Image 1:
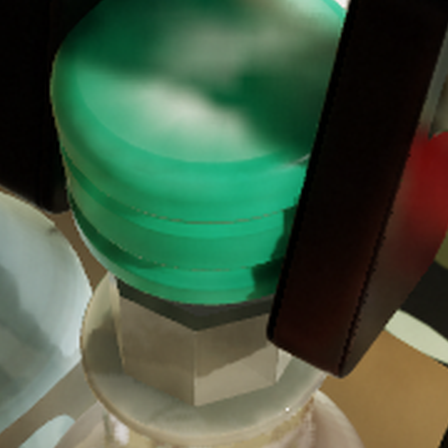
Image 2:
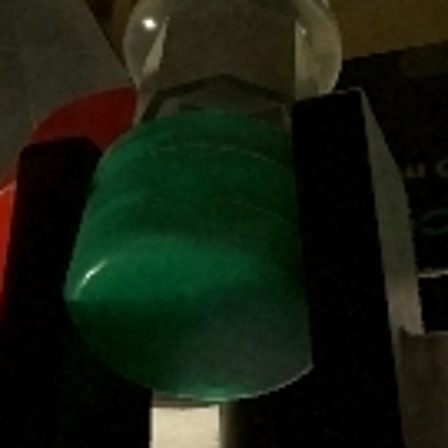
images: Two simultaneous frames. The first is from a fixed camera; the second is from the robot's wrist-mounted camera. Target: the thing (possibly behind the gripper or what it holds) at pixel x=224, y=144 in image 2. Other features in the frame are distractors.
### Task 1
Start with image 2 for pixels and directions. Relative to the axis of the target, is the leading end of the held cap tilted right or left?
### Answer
right
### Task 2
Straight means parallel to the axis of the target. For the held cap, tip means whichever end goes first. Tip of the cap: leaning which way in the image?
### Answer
Right
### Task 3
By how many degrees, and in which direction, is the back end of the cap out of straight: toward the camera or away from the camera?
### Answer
4°, toward the camera
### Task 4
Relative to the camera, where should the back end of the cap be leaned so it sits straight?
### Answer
Away from the camera
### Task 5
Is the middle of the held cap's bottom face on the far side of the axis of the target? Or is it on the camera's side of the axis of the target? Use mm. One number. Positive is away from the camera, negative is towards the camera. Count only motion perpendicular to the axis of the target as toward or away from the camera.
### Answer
0.2
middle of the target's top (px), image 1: [216, 238]
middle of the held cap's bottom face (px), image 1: [222, 182]
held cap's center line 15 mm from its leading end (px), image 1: [219, 71]
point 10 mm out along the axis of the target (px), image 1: [218, 170]
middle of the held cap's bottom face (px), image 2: [214, 203]
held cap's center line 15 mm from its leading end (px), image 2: [199, 316]
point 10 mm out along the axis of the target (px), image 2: [217, 213]
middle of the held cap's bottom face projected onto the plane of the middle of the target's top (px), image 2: [220, 145]
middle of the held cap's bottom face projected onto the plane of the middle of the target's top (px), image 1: [220, 240]
